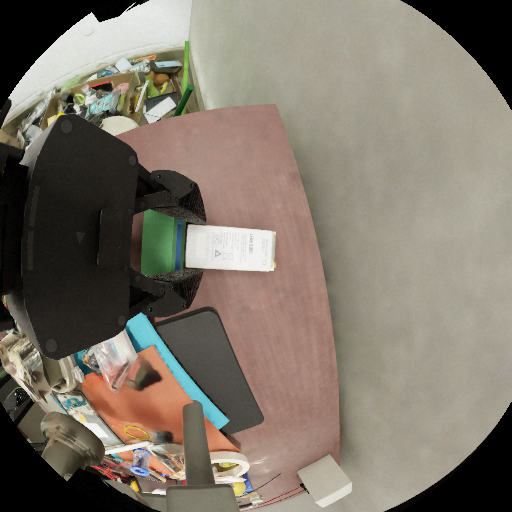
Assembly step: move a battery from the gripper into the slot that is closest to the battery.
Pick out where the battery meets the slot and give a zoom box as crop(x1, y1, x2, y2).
crop(130, 180, 280, 330)
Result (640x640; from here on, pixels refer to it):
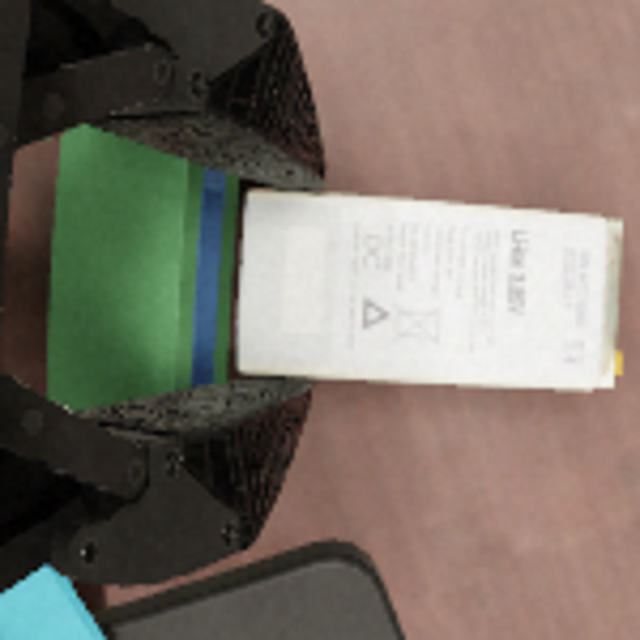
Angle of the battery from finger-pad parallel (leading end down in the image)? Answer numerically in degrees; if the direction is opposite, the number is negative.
0
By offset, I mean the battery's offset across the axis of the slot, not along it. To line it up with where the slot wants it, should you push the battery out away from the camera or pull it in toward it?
Pull in
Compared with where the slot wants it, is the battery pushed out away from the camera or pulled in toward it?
Pushed out
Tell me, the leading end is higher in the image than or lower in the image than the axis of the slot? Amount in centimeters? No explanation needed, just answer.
Higher, 0.3 cm
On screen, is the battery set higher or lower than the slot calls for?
higher
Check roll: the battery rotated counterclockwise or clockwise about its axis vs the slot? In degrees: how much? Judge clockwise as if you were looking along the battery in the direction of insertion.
Clockwise, 4°
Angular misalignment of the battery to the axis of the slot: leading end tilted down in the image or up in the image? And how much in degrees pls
Down, 1°
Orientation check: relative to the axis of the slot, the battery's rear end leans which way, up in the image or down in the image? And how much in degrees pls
Up, 1°
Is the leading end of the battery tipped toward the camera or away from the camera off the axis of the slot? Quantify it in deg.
Toward, 19°
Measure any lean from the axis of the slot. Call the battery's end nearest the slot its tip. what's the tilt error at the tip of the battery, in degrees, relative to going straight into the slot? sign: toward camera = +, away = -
+19°
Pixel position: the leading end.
(239, 280)
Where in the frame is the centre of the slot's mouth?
(206, 290)
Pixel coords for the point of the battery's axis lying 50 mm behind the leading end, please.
(445, 293)
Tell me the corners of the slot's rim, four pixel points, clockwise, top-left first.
(204, 181), (224, 185), (212, 394), (192, 399)
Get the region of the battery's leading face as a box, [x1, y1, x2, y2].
[233, 187, 247, 372]
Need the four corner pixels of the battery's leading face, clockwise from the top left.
(246, 187), (247, 190), (235, 371), (233, 372)
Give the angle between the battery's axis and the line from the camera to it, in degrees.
84°
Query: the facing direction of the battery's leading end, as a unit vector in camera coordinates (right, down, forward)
[-0.97, -0.06, -0.25]
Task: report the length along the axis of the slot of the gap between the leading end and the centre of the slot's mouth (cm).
0.5 cm
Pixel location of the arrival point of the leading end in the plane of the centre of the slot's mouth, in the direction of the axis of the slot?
(221, 278)
